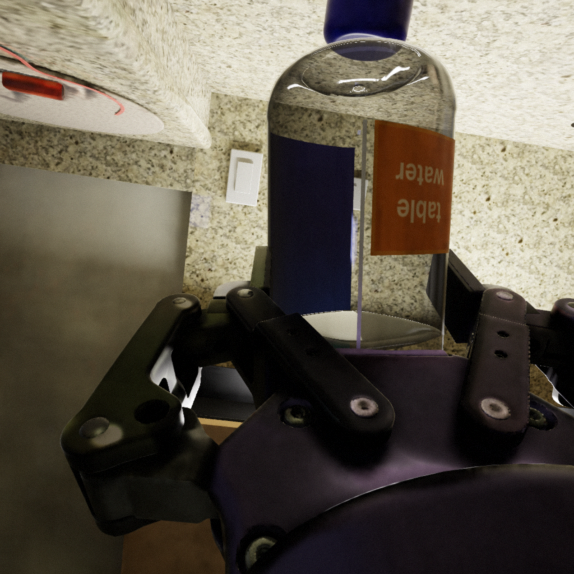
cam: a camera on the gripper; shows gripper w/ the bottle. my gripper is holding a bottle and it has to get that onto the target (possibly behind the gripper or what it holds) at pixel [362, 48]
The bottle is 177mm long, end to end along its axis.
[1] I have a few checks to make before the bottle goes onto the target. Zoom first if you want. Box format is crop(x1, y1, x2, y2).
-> crop(180, 0, 510, 330)
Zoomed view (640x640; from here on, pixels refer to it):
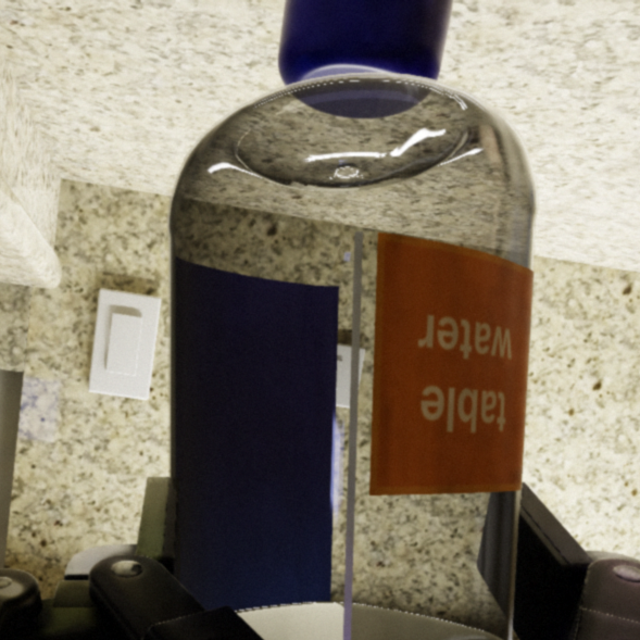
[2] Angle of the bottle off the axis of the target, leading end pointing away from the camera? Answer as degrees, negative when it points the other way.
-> 1.2
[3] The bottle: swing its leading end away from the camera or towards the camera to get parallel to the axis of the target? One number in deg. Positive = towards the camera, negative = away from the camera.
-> 1.2
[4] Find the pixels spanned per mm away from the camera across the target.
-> 2.4
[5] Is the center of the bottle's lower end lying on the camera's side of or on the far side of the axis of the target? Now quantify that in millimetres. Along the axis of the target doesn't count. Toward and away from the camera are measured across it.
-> 0 mm
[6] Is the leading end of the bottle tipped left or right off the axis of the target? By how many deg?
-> Left, 7.9 degrees
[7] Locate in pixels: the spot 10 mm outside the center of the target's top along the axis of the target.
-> (344, 149)
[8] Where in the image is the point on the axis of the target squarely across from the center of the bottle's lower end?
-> (346, 138)
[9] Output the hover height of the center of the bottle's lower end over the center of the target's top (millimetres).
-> 8 mm
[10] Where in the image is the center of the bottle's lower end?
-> (348, 138)
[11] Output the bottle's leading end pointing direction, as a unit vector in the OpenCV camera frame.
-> [0.01, -0.99, -0.13]
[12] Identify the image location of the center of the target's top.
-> (353, 94)
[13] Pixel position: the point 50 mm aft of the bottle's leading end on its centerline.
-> (340, 402)
